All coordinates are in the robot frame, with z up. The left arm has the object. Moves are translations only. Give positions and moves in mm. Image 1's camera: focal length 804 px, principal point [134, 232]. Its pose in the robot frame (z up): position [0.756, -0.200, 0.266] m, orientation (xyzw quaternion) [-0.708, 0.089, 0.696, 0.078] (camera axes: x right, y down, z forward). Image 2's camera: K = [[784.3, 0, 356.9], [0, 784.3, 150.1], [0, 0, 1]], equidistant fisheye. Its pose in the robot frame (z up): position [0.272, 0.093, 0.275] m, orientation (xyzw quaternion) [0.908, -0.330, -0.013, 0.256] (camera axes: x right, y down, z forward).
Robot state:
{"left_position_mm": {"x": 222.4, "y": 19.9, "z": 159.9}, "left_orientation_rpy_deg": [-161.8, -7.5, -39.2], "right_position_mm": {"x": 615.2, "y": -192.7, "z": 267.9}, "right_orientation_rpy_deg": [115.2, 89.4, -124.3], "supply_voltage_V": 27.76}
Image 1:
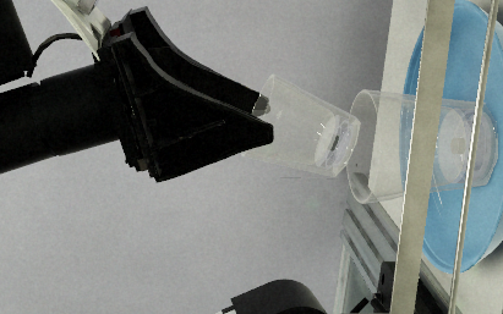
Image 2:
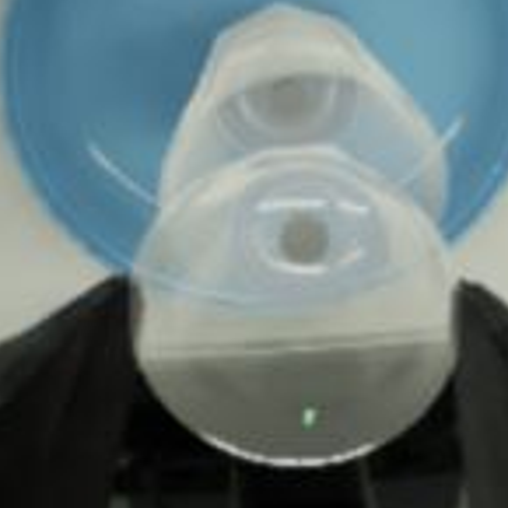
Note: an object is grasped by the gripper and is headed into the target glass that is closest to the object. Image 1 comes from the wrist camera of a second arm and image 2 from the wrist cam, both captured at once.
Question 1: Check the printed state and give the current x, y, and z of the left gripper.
{"x": 222.4, "y": 19.9, "z": 159.9}
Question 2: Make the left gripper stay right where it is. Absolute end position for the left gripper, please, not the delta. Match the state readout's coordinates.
{"x": 222.4, "y": 19.9, "z": 159.9}
